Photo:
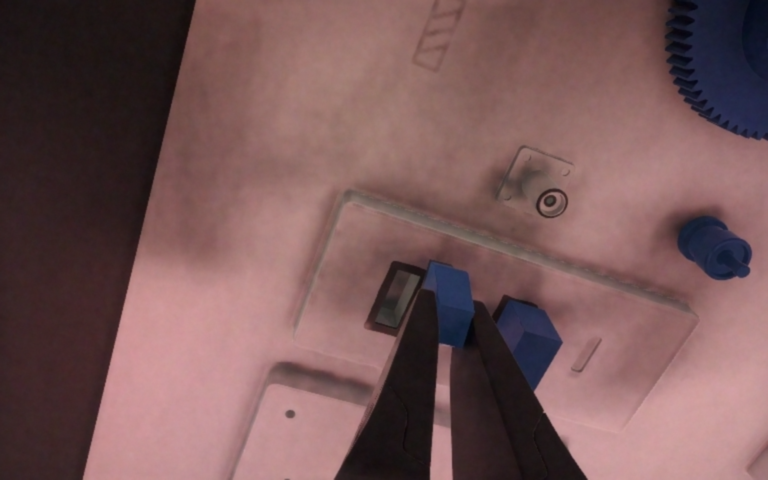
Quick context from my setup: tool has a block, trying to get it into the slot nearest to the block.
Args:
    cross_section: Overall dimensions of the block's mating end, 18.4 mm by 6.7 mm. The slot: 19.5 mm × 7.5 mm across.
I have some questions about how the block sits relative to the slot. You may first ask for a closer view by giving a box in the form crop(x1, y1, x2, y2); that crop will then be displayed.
crop(360, 220, 560, 420)
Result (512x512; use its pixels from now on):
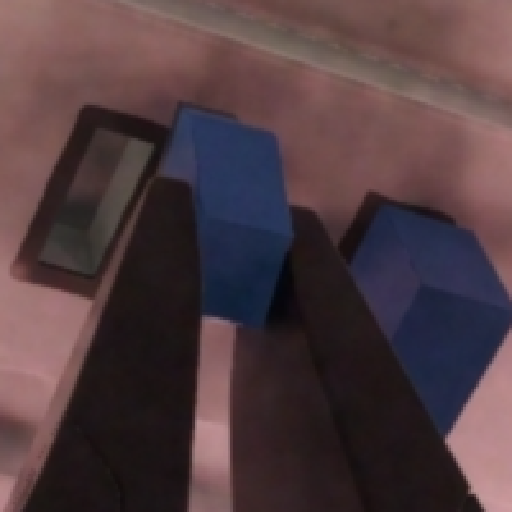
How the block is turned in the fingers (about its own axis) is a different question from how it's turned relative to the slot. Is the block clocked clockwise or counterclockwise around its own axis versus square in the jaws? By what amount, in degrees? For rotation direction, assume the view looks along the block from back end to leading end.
Clockwise, 1.0°
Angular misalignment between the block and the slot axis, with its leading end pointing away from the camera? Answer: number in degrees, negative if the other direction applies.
10.7
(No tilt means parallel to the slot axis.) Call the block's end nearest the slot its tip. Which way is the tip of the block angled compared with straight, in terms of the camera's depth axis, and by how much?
Away from the camera, 10.7°
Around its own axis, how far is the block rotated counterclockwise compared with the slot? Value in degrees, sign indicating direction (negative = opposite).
4.5
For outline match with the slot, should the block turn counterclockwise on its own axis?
No
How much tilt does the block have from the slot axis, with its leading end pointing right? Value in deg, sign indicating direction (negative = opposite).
-5.2
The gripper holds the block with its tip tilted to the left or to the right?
The tip is tilted to the left.
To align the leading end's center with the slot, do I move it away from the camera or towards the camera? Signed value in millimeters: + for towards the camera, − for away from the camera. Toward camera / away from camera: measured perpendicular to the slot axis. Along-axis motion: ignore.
-3.1
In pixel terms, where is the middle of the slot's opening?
[95, 205]
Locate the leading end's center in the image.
[183, 184]
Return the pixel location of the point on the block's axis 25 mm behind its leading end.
[232, 270]
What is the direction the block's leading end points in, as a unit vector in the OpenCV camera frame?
[-0.11, -0.24, 0.96]
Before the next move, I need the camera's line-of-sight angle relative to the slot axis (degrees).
31.8°
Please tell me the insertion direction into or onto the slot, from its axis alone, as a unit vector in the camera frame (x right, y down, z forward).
[-0.06, -0.43, 0.90]
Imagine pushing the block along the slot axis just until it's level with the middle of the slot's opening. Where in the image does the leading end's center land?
[178, 165]
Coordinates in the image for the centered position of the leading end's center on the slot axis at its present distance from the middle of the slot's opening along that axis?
[98, 225]
